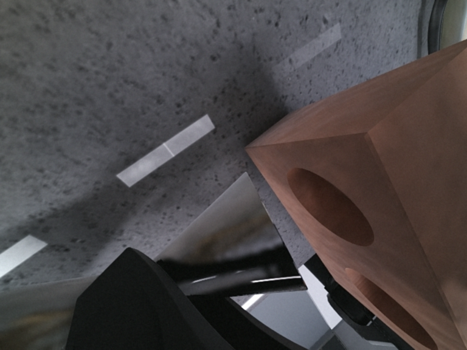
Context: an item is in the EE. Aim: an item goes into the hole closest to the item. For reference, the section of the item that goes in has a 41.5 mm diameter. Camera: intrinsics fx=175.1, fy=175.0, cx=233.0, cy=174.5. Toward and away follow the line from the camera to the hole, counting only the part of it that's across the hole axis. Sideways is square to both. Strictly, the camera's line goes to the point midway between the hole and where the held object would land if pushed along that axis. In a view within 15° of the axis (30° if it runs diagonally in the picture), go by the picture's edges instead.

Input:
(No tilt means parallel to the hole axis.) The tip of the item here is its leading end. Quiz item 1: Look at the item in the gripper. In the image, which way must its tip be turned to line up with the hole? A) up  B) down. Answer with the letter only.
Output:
A
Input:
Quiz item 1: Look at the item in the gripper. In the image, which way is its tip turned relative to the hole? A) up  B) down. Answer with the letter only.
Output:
B
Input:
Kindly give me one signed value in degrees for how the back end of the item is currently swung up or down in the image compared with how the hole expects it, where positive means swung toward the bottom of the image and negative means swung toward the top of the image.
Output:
-14°
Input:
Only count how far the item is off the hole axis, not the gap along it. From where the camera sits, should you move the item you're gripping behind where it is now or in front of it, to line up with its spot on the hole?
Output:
Behind
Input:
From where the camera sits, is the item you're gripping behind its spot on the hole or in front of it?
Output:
In front
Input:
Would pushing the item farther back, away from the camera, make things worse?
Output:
No
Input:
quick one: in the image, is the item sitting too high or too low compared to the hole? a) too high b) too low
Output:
a
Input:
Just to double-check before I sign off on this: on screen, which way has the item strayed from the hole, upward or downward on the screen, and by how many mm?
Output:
Upward, 7 mm
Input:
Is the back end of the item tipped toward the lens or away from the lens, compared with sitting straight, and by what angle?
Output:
Away from the lens, 6°
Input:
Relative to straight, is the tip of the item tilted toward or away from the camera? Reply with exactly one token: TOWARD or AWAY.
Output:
TOWARD
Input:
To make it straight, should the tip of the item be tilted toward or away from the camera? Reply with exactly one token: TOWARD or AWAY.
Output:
AWAY
